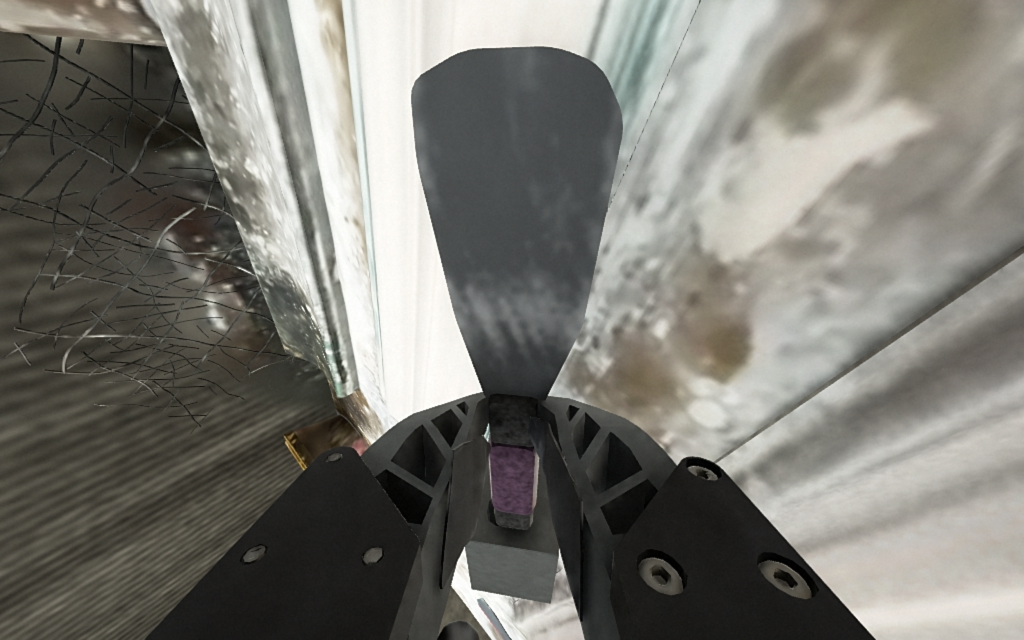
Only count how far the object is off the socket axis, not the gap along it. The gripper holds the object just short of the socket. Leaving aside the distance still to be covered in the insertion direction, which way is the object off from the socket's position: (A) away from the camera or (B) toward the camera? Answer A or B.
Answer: B
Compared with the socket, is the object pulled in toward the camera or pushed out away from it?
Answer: Pulled in
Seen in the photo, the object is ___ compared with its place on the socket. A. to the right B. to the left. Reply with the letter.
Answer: A
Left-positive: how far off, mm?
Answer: -2.1 mm
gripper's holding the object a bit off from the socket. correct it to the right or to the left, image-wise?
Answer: to the left
